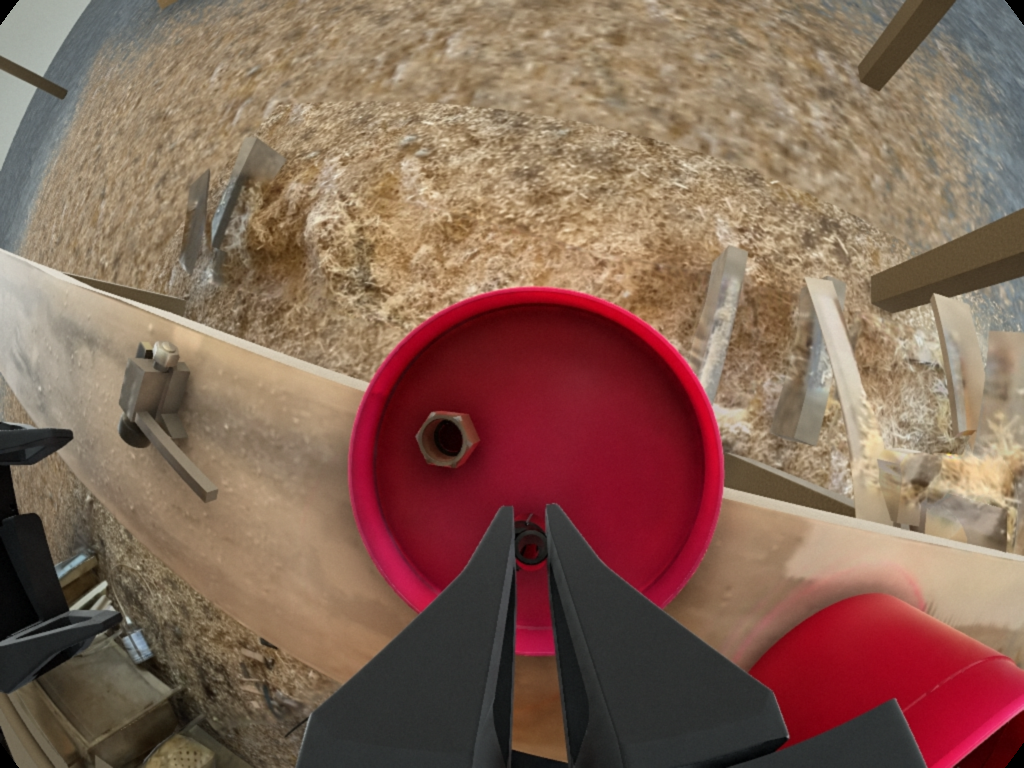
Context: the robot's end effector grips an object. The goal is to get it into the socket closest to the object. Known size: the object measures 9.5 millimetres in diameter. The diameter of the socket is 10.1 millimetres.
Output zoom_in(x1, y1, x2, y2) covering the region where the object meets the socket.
zoom_in(480, 510, 600, 630)
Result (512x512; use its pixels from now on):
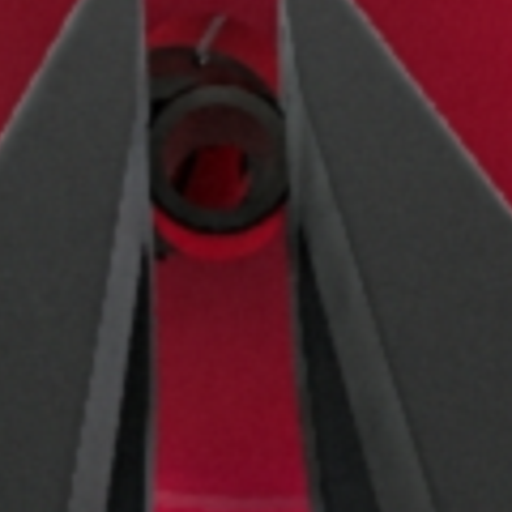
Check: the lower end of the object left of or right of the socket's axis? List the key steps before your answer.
Leading end at (218,191), socket at (176,166)
Gap along the axis ≈ 4.7 mm
Pushed straight in, it lands at (226,167)
Its miss has a component of 47.4 px right
Scale that way ≈ 14.39 px/mm
Offset = 47.4 / 14.39 = 3.3 mm
So: Right
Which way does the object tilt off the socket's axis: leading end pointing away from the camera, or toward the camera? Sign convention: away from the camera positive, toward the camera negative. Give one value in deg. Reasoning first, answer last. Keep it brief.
Leading end at (218,191)
10 mm back along its center line: (218,169)
If it were straight, that would be at (198,248)
The difference has a component of 73.0 px toward the camera
At about 14.62 px/mm, that's 73.0 / 14.62 = 5.0 mm
Its back end leans asin(5.0 / 10) = 30° that way, so its leading end points away from the camera
So: 30
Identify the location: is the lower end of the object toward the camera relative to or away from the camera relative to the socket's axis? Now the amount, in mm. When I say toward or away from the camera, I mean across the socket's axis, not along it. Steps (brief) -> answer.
Leading end at (218,191), socket at (176,166)
Gap along the axis ≈ 4.7 mm
Pushed straight in, it lands at (226,167)
Its miss has a component of 16.3 px toward the camera
Scale that way ≈ 13.13 px/mm
Offset = 16.3 / 13.13 = 1.2 mm
So: Toward, 1.2 mm
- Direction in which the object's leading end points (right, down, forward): [0.04, 0.51, 0.86]
